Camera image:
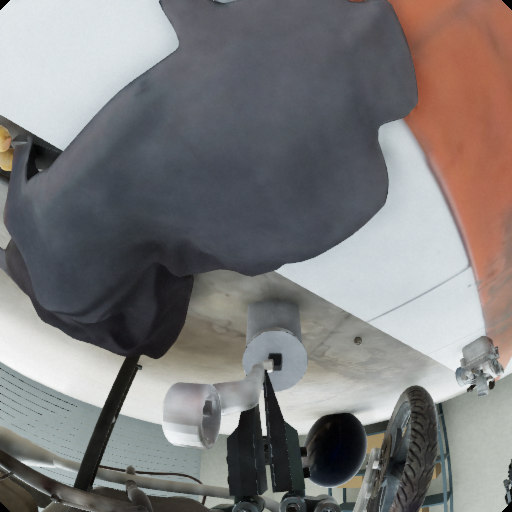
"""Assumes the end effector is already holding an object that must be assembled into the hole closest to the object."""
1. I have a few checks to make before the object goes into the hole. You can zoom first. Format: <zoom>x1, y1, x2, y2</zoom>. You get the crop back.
<zoom>230, 310, 330, 410</zoom>
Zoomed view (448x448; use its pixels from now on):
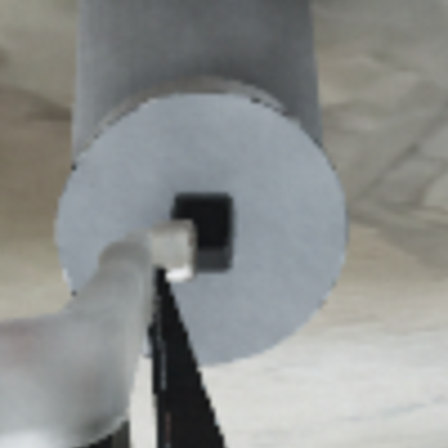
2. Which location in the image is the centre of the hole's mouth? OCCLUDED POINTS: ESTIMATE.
(202, 233)
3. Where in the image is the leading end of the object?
(176, 249)
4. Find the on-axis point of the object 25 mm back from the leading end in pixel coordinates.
(175, 258)
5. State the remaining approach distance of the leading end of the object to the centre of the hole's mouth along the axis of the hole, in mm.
Unclear when looking along the axis: probably 0 to 9 mm. A look from the side would settle it.
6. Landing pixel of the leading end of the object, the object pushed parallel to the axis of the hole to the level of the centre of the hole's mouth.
(176, 246)
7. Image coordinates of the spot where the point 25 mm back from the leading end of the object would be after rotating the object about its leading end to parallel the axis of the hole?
(176, 287)
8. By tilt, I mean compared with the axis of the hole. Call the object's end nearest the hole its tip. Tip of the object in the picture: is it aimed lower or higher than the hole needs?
lower
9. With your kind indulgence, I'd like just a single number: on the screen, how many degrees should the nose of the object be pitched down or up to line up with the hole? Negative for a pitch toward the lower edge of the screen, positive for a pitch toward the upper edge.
+11°
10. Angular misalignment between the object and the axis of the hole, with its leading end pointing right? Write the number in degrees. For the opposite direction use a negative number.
0
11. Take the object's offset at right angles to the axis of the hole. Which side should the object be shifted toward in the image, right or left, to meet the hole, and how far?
Right, 4.7 mm
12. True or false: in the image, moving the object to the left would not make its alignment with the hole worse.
False
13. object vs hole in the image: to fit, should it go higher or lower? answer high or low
high
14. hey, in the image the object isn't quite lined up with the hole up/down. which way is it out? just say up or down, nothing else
down
